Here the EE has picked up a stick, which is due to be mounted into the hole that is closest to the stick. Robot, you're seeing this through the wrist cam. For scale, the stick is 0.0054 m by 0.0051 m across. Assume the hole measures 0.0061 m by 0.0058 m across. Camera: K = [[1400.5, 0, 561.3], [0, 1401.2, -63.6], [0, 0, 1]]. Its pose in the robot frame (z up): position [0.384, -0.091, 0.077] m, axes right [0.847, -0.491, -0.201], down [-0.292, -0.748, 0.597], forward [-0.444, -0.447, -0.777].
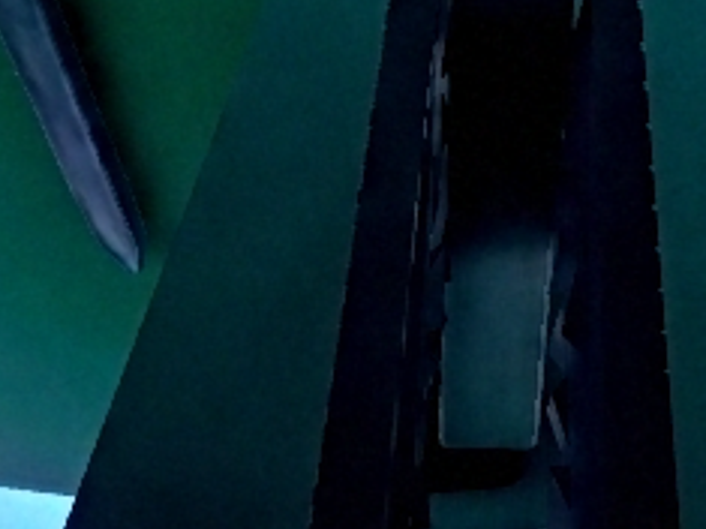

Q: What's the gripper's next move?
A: Tilt the stick's tail end 11.5° left and 3.3° closer to the camera, pivoting on its leading end. Shift the stick 1.8 mm left. Then slide it straight in.

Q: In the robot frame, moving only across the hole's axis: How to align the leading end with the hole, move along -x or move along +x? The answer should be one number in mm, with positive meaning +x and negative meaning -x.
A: -1.6

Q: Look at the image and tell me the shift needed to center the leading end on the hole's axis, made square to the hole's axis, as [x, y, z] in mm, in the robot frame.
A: [-1.6, 0.7, 0.5]

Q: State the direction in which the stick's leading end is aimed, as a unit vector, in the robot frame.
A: [-0.53, -0.84, 0.14]

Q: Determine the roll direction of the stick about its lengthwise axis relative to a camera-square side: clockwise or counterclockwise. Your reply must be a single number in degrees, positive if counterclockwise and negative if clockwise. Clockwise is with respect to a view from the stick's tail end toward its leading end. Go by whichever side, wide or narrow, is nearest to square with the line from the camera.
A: 2.5

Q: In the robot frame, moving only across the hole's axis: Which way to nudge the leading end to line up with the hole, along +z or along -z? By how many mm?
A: 0.5 mm +z

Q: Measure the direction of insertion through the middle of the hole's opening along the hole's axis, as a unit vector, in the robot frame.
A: [-0.40, -0.92, 0.00]

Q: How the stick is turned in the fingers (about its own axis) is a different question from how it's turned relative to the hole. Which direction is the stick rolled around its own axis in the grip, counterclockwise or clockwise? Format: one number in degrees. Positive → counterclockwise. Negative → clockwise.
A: 1.9
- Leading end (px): (488, 410)
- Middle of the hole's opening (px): (456, 427)
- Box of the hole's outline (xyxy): [399, 375, 510, 483]
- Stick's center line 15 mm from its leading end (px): (500, 192)
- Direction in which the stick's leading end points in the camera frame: [-0.06, 0.86, 0.50]
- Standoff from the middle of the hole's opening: 1.1 mm
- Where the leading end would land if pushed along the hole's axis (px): (491, 423)
